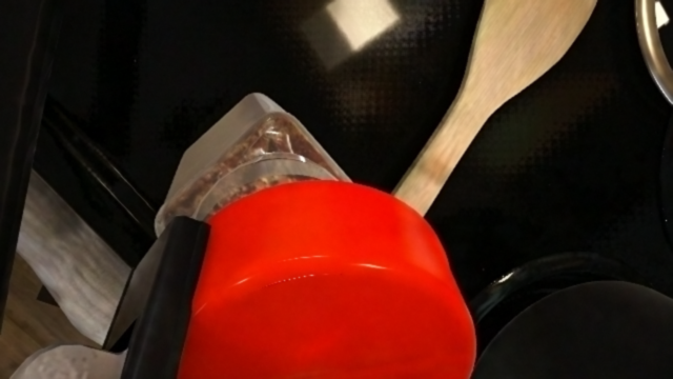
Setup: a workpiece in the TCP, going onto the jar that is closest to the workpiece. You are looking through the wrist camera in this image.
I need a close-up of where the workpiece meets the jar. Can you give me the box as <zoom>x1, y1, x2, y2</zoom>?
<zoom>170, 9, 540, 379</zoom>
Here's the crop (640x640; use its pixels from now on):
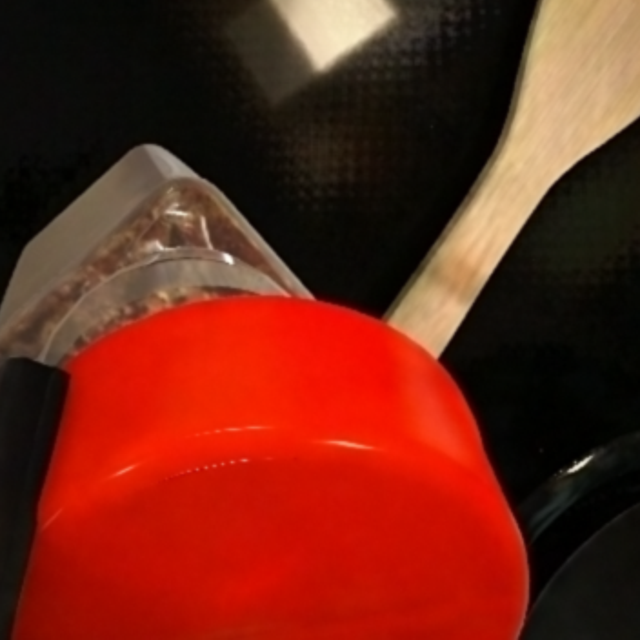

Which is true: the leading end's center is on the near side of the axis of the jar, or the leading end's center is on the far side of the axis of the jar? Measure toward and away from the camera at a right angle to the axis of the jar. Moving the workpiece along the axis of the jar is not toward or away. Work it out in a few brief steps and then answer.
Leading end at [248, 493], jar at [202, 451]
Gap along the axis ≈ 25.3 mm
Pushed straight on, it lands at [220, 420]
Its miss has a component of 22.7 px to the near side
Scale that way ≈ 6.2 px/mm
Offset = 22.7 / 6.2 = 3.7 mm
Answer: Near side

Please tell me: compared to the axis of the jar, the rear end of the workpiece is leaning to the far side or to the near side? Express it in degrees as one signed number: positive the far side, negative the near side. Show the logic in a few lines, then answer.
Leading end at [248, 493]
20 mm back along its center line: [265, 631]
If it were straight, that would be at [282, 580]
The difference has a component of 47.5 px to the far side
At about 8.58 px/mm, that's 47.5 / 8.58 = 5.5 mm
Its rear end leans asin(5.5 / 20) = 16° that way, so its leading end points to the near side
Answer: 16

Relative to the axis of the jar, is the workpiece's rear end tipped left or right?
Left

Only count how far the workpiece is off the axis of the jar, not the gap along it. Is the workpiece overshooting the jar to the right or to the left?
right

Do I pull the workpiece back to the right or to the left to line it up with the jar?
left
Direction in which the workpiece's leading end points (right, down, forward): [-0.12, -0.53, 0.84]
